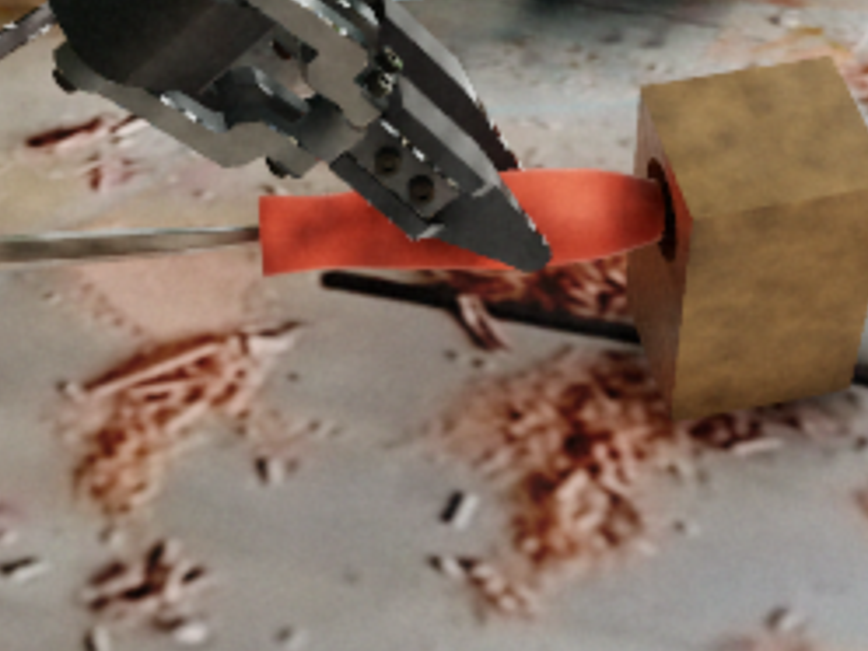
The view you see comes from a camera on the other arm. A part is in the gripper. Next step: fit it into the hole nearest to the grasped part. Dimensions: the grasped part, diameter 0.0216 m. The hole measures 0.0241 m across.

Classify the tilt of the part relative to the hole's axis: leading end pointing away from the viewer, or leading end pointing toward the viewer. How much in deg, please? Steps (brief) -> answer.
If it were straight, the part would be seen about 77° from end-on
It's seen about 76° from end-on
Its rear end leans 77 - 76 = 1° toward the viewer, so its leading end points away from the viewer
Answer: 1 degree away
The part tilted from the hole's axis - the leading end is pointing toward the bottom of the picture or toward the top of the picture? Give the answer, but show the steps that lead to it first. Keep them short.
Leading end at x=656, y=209
50 mm back along its center line: x=435, y=224
If it were straight, that would be at x=438, y=248
The difference has a component of 23.9 px toward the top of the picture
At about 4.55 px/mm, that's 23.9 / 4.55 = 5.3 mm
Its rear end leans asin(5.3 / 50) = 6° that way, so its leading end points toward the bottom of the picture
Answer: down
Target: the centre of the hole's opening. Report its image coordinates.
x=661, y=209
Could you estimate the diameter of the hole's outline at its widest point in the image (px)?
108
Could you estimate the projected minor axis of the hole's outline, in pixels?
25
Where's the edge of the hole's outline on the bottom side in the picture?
x=670, y=263
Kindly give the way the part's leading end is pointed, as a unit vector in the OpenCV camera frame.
[0.98, -0.06, 0.19]
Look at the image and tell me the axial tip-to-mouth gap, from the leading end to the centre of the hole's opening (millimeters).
1.2
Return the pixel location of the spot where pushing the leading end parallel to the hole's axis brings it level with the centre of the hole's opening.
x=661, y=208
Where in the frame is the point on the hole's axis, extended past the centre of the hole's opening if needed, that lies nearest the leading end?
x=656, y=210
